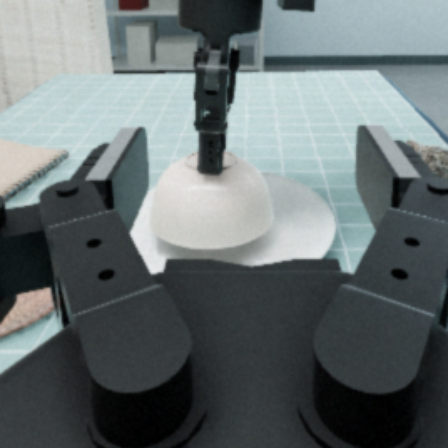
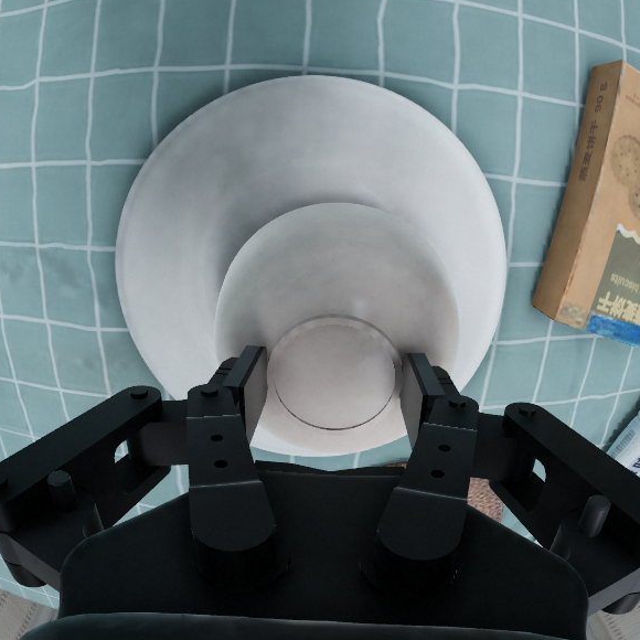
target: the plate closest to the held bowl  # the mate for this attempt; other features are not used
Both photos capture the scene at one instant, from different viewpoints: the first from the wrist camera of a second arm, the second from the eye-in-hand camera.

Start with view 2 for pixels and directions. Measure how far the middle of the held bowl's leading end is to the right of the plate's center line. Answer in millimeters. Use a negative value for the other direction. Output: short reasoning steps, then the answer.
Leading end at (337, 324), plate at (313, 286)
Gap along the axis ≈ 9.9 mm
Pushed straight in, it lands at (336, 317)
Its miss has a component of 19.3 px right
Scale that way ≈ 2.01 px/mm
Offset = 19.3 / 2.01 = 9.6 mm
Answer: 9.6
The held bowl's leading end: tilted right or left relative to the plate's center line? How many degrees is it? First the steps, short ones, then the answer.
Leading end at (337, 324)
50 mm back along its center line: (334, 372)
If it were straight, that would be at (346, 372)
The difference has a component of 11.2 px left
At about 2.68 px/mm, that's 11.2 / 2.68 = 4.2 mm
Its rear end leans asin(4.2 / 50) = 5° that way, so its leading end points right
Answer: Right, 5°
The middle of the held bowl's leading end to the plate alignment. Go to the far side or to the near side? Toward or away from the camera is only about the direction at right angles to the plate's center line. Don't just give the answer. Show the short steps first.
View 2: leading end at (337, 324), plate at (313, 286)
View 1: leading end at (211, 216), plate at (229, 218)
Let g be the gap along the axis, d the offset away from view 2's camera, and s the offset to the right in view 2
s ≈ 9.6 mm
In view 2 it looks 18.6 mm out along the axis: 0.28 g + 0.96 d - 0.08 s = 18.6
In view 1 it looks 2.6 mm out along the axis: 0.85 g - 0.05 d - 0.53 s = 2.6
Solving: g = 10.1 mm, d = 17.2 mm
Answer: Near side
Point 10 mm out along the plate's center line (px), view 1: (228, 209)
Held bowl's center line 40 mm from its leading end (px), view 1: (211, 175)
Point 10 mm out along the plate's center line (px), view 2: (313, 292)
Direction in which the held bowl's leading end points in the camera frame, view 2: [0.02, -0.20, 0.98]
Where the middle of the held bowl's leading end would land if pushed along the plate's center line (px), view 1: (212, 225)
